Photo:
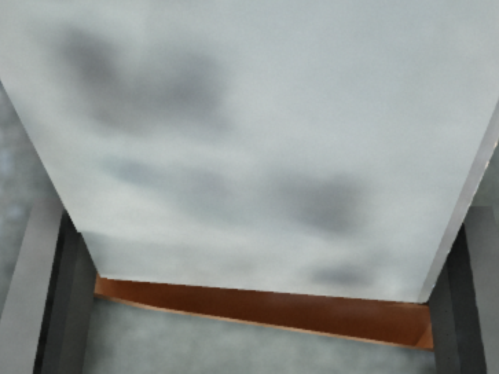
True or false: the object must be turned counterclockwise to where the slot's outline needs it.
False
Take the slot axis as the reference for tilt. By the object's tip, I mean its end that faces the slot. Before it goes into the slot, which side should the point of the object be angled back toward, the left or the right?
It should be angled back toward the left.
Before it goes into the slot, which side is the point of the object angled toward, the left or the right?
It's angled toward the right.
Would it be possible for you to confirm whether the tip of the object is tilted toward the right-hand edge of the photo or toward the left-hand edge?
It is tilted toward the right-hand edge.
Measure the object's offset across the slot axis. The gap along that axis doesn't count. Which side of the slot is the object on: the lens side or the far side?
the far side
